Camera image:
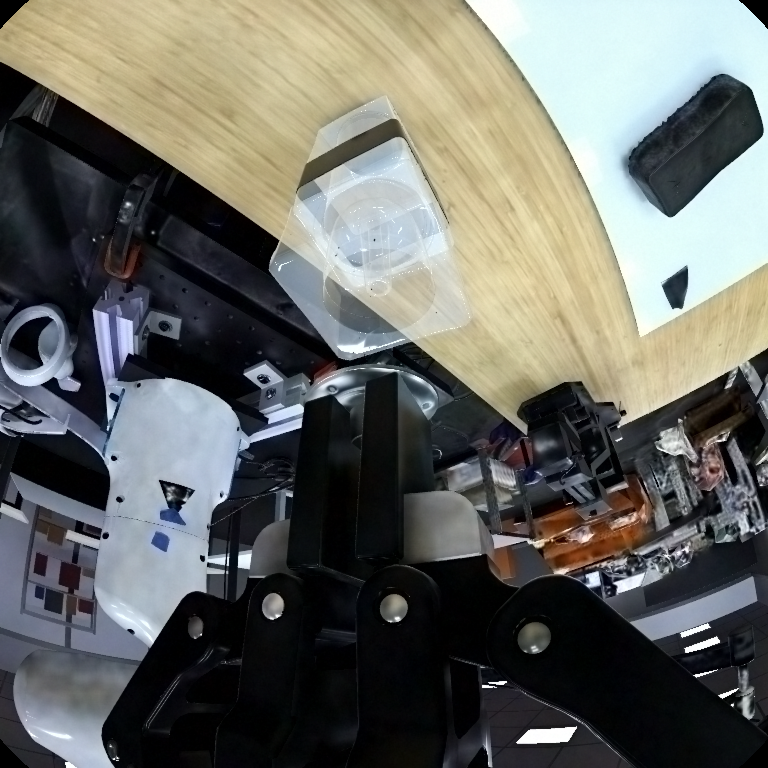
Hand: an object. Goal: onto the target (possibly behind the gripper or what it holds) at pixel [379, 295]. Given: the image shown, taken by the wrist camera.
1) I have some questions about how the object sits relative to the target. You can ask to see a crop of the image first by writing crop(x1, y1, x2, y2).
crop(140, 90, 560, 510)
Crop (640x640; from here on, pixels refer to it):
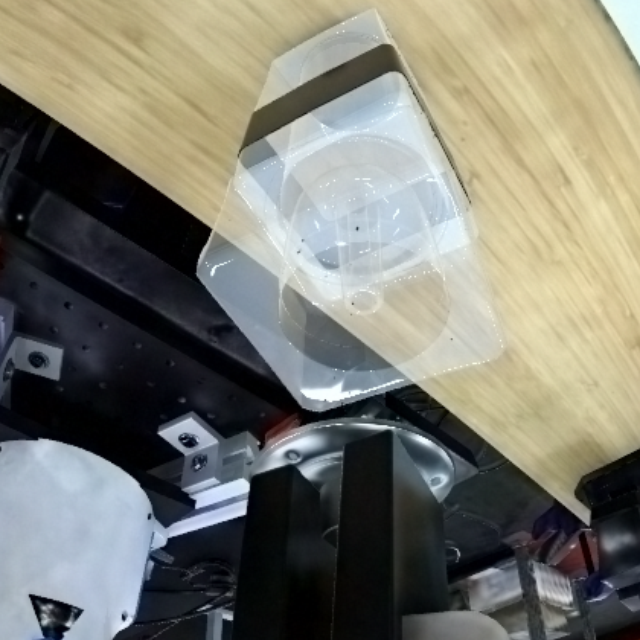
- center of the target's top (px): [364, 313]
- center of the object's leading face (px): [352, 480]
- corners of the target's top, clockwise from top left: [186, 268], [449, 162], [512, 358], [308, 419]
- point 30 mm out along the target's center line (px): [373, 449]
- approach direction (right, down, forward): [-0.05, -0.82, 0.57]
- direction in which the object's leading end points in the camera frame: [-0.06, -0.82, 0.58]
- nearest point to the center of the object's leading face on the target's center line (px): [374, 457]
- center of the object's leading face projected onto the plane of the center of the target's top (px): [347, 339]

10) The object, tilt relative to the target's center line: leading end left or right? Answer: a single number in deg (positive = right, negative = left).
0

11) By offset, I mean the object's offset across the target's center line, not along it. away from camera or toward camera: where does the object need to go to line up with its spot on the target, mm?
toward camera, 6.2 mm
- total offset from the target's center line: 7.1 mm
